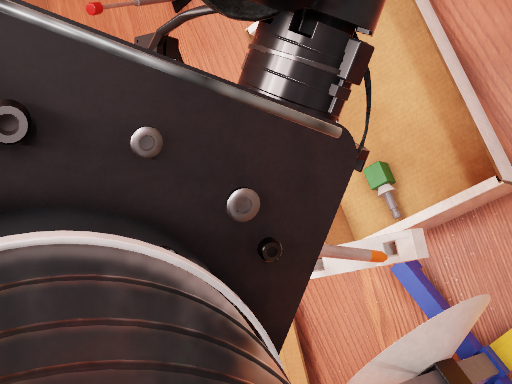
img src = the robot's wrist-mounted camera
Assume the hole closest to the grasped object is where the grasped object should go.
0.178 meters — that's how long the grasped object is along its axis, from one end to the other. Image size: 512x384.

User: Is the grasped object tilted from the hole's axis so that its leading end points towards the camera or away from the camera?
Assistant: Towards
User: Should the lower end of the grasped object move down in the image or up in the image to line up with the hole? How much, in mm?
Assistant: 3.7 mm up
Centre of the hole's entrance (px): (389, 249)
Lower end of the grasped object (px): (385, 257)
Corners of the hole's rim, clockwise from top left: (382, 243), (394, 240), (397, 254), (385, 257)
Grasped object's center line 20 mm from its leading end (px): (359, 254)
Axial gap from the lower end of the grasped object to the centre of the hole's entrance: 4.3 mm
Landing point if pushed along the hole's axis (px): (389, 257)
